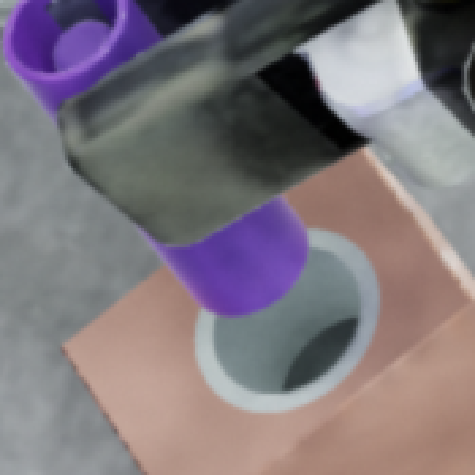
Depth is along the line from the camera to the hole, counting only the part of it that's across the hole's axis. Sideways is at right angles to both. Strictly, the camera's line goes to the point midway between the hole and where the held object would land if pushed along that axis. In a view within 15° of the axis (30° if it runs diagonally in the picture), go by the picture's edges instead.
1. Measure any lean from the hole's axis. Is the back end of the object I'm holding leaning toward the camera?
No.
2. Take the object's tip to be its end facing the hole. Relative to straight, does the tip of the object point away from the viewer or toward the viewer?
toward
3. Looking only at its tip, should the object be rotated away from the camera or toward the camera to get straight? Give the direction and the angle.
Away from the camera, 3°
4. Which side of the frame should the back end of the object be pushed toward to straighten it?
Left
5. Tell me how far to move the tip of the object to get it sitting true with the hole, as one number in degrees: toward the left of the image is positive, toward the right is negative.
-4°
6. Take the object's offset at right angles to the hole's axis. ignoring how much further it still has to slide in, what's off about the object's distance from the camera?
it's too far
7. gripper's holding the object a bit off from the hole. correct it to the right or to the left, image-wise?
to the left
